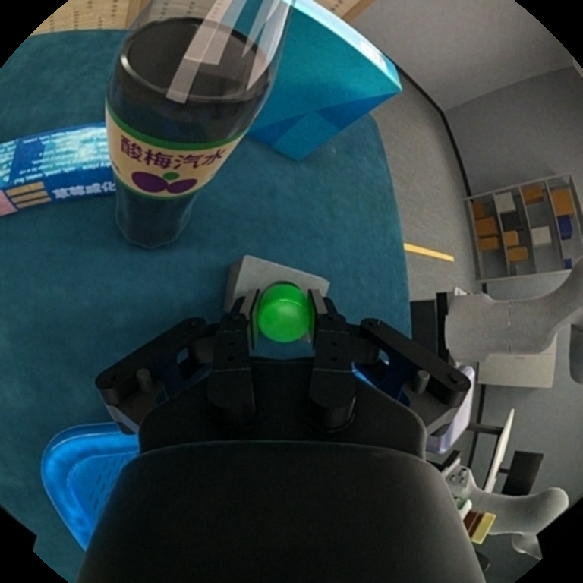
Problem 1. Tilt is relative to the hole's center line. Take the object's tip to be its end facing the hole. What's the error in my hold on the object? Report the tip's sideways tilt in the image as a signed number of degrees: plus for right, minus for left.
4.3°

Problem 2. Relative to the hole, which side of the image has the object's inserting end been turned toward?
Right

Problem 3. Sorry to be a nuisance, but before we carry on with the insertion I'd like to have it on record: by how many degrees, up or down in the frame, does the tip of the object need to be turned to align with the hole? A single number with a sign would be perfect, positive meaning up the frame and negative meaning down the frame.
-15.2°

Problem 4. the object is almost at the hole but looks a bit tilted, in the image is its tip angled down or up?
its tip is angled up.

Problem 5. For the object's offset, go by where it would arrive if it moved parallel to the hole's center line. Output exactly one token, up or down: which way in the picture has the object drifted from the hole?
up

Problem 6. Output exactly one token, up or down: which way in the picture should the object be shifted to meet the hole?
down

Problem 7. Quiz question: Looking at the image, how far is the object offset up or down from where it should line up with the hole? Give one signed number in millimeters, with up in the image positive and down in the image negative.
+1.6 mm
